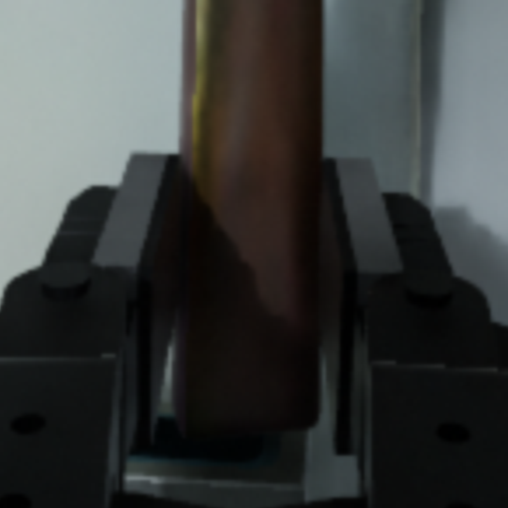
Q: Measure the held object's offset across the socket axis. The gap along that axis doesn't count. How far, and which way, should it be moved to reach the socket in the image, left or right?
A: 8.0 mm left

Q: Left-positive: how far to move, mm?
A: 8.0 mm

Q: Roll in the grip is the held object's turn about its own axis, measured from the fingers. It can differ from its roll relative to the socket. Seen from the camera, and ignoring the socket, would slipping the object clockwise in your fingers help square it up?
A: Yes

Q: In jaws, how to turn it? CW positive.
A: +13°

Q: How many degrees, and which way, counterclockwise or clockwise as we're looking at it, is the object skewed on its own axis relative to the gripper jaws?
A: 13 degrees counterclockwise

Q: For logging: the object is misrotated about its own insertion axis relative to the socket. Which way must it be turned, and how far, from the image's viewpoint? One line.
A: clockwise 18 degrees

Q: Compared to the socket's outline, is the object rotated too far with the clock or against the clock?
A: against
